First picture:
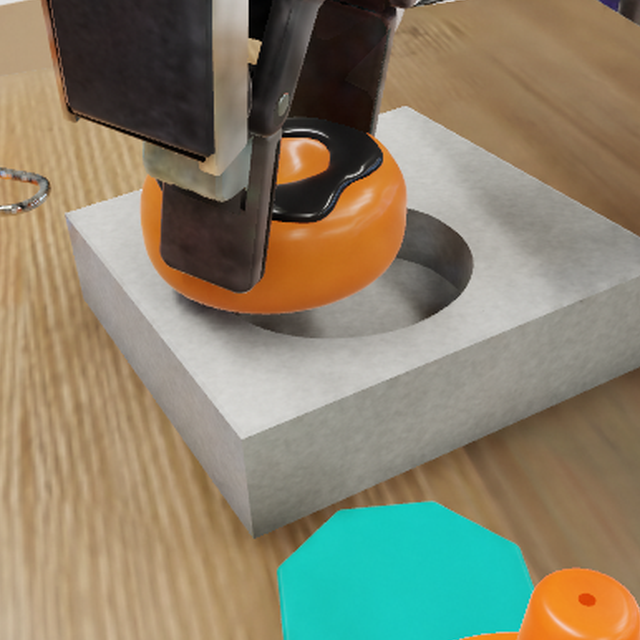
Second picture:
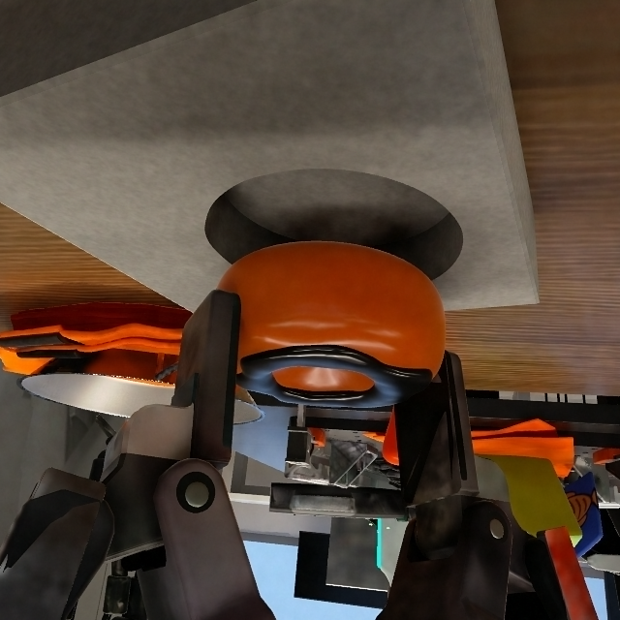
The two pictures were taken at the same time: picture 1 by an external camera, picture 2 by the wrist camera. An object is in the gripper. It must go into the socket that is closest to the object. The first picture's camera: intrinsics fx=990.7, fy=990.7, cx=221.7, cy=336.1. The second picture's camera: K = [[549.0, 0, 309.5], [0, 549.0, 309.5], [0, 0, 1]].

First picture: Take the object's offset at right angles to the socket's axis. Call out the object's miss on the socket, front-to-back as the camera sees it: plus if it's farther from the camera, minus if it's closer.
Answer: -0.7 mm

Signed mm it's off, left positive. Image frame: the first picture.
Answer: 15.6 mm

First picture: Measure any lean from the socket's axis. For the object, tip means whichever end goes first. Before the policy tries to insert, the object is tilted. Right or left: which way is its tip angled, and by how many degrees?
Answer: Left, 2 degrees

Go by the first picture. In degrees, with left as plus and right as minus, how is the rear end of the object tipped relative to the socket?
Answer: -2°
